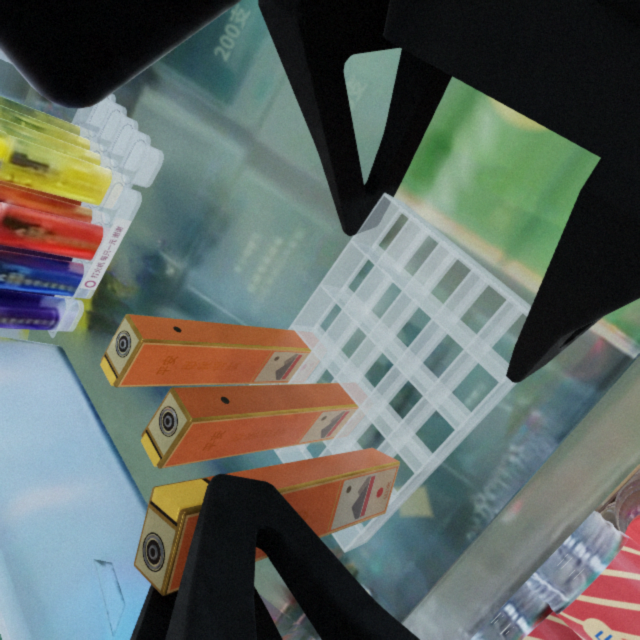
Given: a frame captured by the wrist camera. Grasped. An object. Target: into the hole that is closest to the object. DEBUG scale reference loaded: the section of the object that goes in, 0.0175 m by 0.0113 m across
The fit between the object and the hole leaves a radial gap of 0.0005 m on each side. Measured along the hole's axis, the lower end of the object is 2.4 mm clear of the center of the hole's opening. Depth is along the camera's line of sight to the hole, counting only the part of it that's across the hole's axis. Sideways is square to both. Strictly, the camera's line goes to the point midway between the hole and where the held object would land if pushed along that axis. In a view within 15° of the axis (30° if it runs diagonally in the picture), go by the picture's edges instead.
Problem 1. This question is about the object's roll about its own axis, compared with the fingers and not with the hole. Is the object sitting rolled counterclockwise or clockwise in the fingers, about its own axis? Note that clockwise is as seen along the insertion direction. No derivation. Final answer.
Counterclockwise

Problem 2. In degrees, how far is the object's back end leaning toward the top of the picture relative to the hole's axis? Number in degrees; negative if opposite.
1

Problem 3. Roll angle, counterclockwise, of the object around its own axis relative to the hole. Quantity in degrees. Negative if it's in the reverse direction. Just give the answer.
25

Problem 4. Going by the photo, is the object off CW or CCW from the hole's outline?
It's off 25° CCW.

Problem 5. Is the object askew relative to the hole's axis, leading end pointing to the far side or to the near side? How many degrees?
Near side, 1 degree

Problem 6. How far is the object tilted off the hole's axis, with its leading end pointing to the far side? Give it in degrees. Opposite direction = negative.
-1

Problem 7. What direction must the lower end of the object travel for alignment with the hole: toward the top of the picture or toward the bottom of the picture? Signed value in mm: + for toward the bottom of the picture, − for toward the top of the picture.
-0.7

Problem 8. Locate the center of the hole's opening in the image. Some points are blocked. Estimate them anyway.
(382, 476)

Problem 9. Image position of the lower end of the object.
(379, 480)

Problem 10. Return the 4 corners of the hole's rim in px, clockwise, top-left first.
(386, 441), (414, 473), (378, 512), (353, 479)

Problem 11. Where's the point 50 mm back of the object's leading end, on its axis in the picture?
(268, 510)

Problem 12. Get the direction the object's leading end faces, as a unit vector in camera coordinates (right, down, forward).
[0.62, 0.09, 0.78]

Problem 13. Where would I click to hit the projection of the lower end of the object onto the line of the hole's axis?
(378, 477)

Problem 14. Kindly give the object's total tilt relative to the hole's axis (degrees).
1 degree
